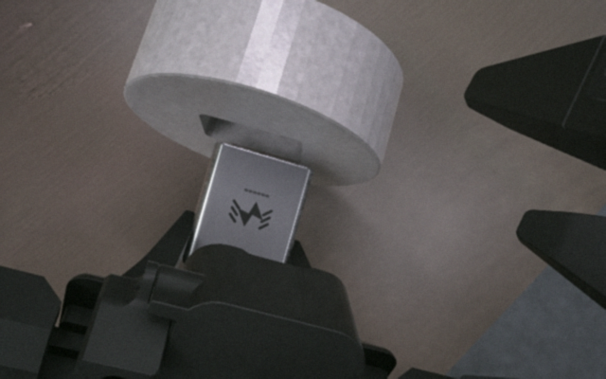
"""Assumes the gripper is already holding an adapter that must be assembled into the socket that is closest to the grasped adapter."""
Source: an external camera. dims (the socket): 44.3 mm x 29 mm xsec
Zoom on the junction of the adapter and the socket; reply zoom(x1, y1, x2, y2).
zoom(110, 0, 370, 260)
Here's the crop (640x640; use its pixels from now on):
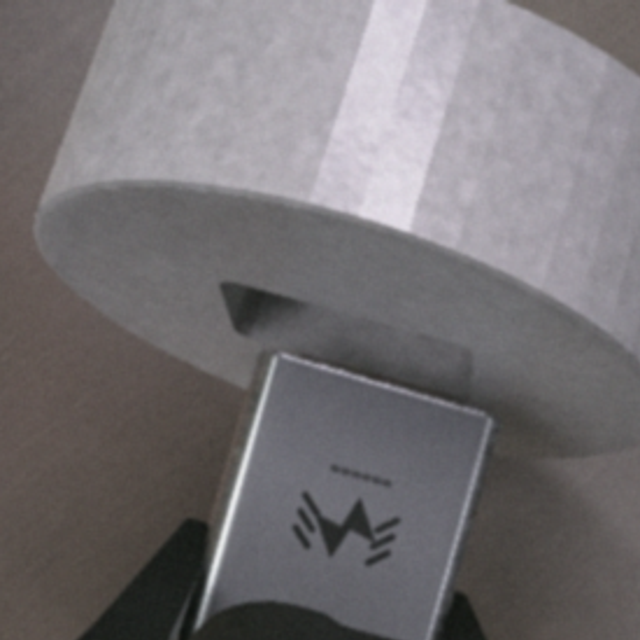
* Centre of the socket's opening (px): [348, 341]
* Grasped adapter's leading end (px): [378, 383]
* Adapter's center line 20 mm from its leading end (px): [346, 494]
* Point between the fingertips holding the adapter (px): [309, 573]
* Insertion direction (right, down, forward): [0.27, -0.93, 0.25]
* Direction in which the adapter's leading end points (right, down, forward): [0.28, -0.96, 0.01]
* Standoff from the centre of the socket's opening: 4.9 mm
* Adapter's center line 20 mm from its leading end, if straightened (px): [345, 491]
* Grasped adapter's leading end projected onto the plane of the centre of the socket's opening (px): [386, 357]
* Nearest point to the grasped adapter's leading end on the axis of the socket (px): [340, 367]

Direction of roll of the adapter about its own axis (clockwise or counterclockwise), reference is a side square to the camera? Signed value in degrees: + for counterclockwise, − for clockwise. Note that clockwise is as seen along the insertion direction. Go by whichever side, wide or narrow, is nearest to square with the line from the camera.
-6

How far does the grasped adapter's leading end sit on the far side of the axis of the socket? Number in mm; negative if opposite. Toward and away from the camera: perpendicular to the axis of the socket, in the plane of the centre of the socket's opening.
2.7

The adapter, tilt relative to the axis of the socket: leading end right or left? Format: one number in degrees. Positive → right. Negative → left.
-1

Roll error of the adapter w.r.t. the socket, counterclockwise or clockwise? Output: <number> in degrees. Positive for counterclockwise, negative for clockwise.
-12

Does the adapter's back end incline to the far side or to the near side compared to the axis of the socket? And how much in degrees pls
Far side, 14°
